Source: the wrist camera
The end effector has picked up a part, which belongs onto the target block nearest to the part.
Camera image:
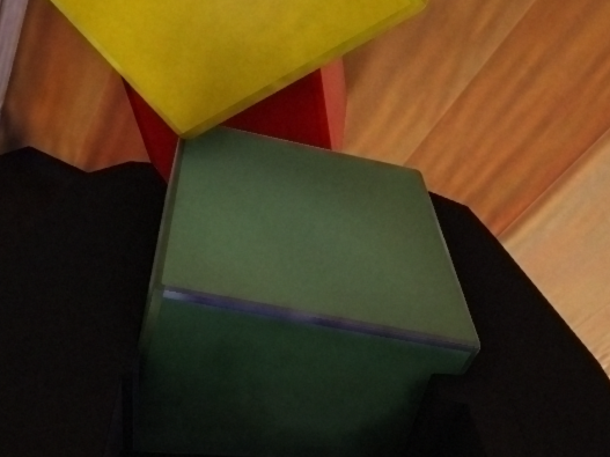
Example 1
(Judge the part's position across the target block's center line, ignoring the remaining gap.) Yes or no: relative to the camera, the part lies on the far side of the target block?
No

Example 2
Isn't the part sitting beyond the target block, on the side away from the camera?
No

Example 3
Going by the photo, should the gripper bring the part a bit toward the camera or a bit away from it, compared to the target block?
A bit away from the camera, 3.2 mm.

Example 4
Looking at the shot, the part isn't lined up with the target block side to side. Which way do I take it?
Left

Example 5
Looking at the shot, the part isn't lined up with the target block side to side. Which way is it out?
Right

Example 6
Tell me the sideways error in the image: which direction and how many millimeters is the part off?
Right, 9.5 mm

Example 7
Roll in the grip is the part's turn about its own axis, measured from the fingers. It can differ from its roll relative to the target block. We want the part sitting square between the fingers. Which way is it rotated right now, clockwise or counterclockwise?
Right now it's rotated clockwise, by 9°.

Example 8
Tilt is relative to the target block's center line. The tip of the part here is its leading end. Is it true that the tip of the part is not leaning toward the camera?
Yes

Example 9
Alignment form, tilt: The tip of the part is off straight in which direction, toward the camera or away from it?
The tip is off straight by 7° away from the camera.

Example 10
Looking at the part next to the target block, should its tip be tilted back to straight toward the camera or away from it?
Its tip should be tilted back toward the camera.

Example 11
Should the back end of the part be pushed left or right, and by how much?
Left, 7°

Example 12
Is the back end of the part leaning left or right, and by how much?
Right, 7°

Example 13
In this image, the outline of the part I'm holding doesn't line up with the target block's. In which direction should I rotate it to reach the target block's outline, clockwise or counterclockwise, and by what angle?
Counterclockwise, 24°.

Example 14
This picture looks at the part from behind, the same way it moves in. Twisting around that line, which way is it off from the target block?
Clockwise.

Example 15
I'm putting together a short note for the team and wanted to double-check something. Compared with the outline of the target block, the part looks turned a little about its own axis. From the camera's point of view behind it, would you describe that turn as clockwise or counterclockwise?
Clockwise
